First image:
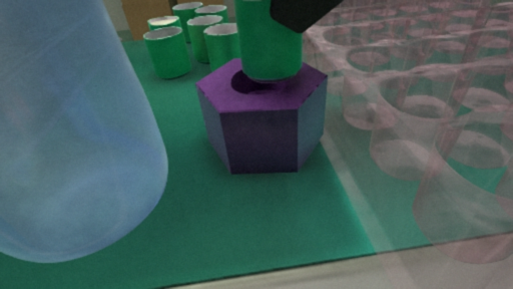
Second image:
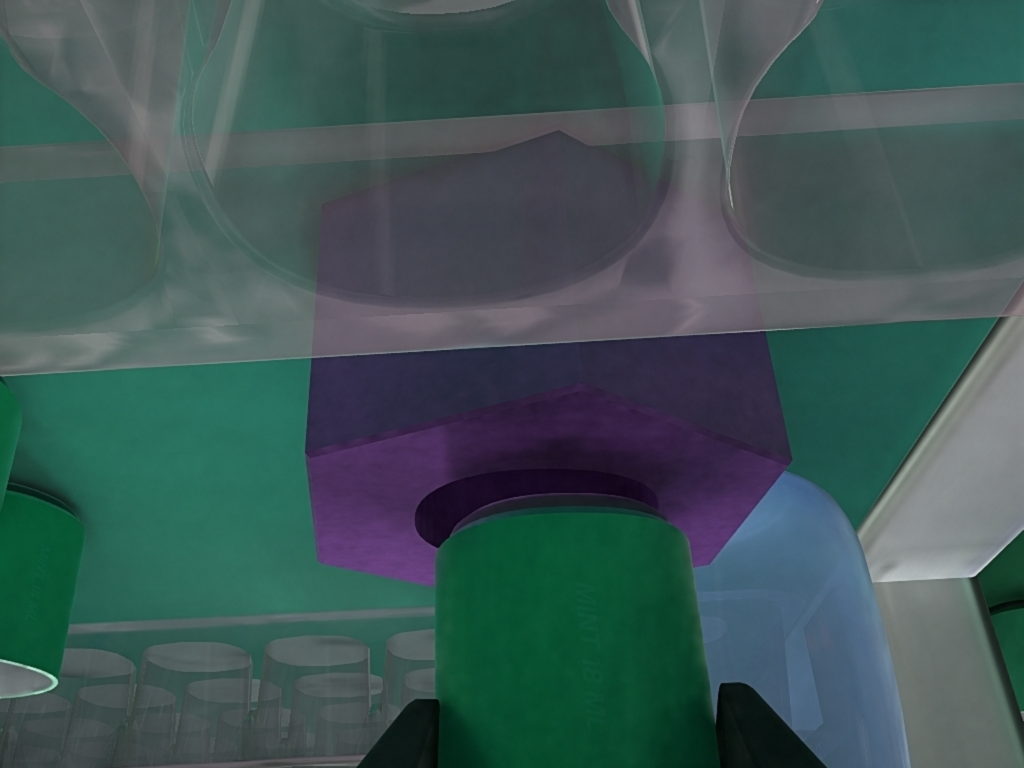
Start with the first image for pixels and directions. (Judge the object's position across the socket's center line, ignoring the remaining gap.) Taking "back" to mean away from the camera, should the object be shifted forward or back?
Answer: back

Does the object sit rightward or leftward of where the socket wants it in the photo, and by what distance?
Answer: Rightward, 6.1 mm

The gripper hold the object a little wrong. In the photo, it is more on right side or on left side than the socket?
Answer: Right side

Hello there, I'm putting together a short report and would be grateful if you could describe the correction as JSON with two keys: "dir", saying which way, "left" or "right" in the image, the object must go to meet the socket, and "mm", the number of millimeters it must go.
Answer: {"dir": "left", "mm": 6.1}
